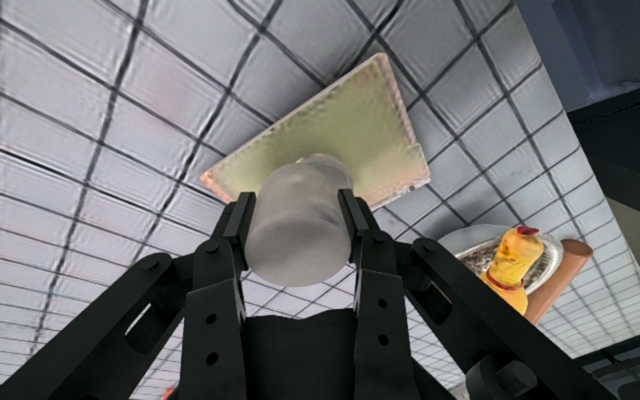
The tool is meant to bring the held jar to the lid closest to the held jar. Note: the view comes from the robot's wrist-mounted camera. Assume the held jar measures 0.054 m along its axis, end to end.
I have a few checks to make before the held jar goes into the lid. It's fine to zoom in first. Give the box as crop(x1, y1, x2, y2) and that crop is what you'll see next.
crop(210, 110, 390, 290)
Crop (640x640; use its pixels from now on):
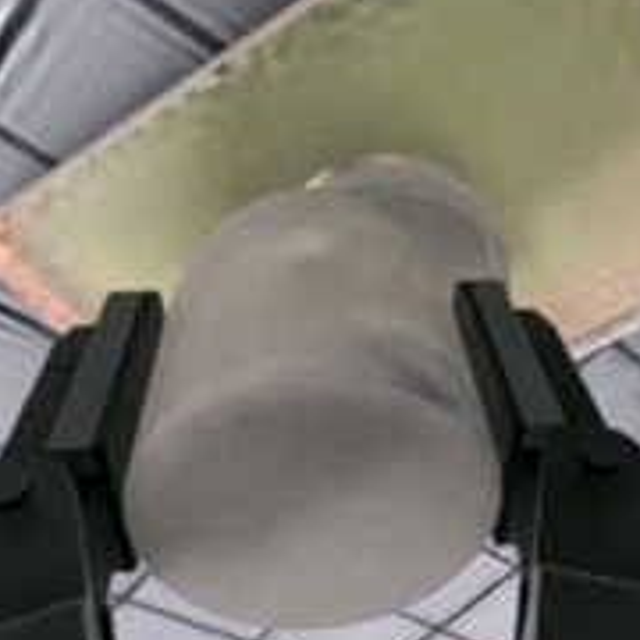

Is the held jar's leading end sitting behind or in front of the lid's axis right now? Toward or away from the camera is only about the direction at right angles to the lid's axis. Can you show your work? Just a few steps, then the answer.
Leading end at (311, 293), lid at (391, 295)
Gap along the axis ≈ 2.3 mm
Pushed straight in, it lands at (310, 286)
Its miss has a component of 18.0 px toward the viewer
Scale that way ≈ 4.49 px/mm
Offset = 18.0 / 4.49 = 4.0 mm
=> In front

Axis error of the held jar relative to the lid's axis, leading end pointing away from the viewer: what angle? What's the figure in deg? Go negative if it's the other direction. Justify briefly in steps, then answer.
Leading end at (311, 293)
50 mm back along its center line: (317, 501)
If it were straight, that would be at (318, 502)
The difference has a component of 0.7 px toward the viewer
At about 5.35 px/mm, that's 0.7 / 5.35 = 0.1 mm
Its tail end leans asin(0.1 / 50) = 0° that way
=> 0
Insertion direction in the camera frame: [-0.11, -0.57, 0.82]
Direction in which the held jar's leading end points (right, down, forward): [-0.10, -0.56, 0.82]
